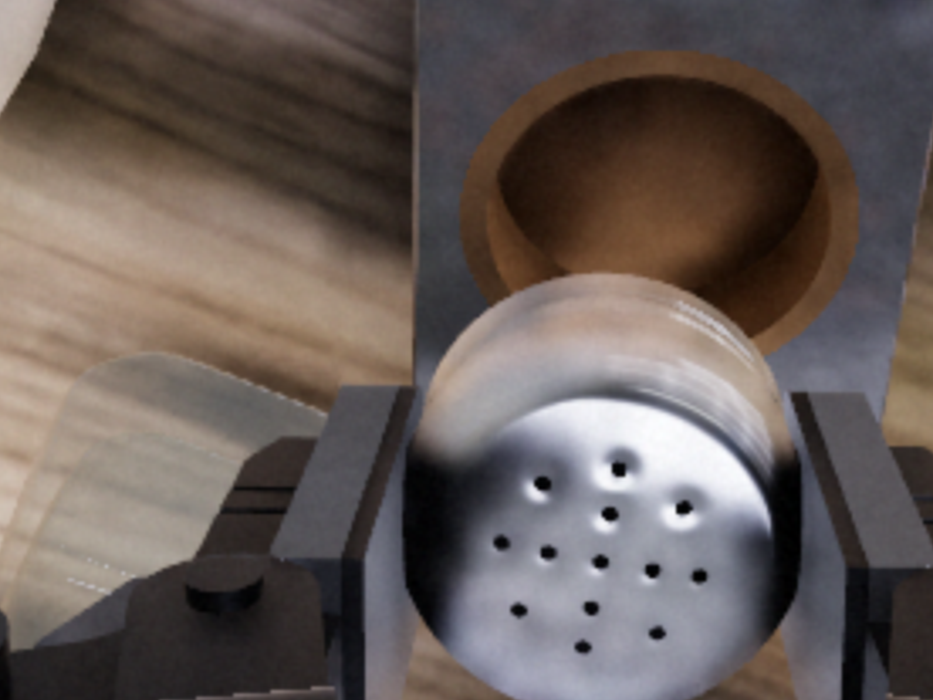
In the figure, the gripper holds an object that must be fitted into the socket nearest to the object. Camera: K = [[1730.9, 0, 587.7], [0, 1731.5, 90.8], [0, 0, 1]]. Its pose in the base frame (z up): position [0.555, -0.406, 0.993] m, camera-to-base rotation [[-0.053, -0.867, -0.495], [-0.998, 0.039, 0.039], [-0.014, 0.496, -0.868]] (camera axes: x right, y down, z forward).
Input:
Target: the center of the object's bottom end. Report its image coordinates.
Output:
(603, 444)
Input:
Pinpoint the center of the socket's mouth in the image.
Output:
(659, 225)
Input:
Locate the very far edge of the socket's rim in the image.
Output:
(659, 361)
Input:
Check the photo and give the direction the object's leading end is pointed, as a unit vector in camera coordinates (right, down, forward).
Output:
[0.02, -0.26, 0.97]
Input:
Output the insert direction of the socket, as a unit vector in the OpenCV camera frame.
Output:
[0.01, -0.50, 0.87]
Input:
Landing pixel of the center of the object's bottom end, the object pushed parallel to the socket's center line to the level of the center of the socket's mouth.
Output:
(605, 272)
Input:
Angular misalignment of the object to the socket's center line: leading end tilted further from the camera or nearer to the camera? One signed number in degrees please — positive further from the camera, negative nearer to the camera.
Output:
15
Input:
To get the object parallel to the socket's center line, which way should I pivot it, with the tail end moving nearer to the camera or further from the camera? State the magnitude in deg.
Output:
15 deg further
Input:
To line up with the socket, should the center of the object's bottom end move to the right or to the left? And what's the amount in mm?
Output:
5.6 mm right
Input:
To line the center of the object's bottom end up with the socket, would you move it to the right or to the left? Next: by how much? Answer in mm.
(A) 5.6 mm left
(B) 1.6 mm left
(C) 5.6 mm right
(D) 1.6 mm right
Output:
C
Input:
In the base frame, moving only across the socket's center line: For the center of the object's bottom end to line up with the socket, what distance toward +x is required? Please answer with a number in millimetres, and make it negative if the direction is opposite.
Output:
5.6
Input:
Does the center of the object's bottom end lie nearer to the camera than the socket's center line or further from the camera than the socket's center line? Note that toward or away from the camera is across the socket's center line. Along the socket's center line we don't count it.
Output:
Further
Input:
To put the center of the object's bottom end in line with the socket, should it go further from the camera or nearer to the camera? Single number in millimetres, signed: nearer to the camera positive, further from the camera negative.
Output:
5.8
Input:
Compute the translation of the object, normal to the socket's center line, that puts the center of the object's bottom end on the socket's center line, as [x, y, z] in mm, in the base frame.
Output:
[5.6, -5.8, 0.0]
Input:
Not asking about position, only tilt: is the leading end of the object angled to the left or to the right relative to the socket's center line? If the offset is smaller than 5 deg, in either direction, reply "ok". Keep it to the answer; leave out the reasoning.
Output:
ok
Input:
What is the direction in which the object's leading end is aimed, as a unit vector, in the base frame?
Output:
[-0.26, 0.01, -0.97]
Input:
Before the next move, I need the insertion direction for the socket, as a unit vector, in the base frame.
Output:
[0.00, 0.00, -1.00]
